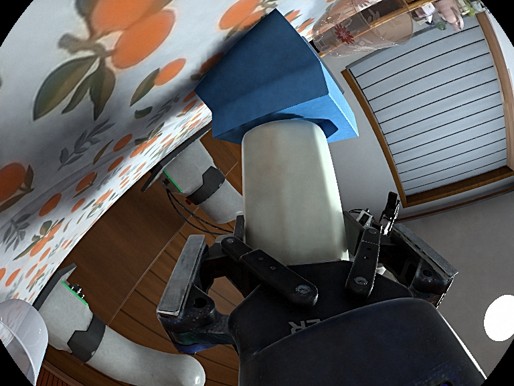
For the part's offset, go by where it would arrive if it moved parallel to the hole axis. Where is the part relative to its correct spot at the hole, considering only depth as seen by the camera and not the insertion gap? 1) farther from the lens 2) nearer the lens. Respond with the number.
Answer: 2

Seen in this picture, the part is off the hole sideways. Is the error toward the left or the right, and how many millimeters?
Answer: Toward the left, 14 mm

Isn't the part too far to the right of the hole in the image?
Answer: No

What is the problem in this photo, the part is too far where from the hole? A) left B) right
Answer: A
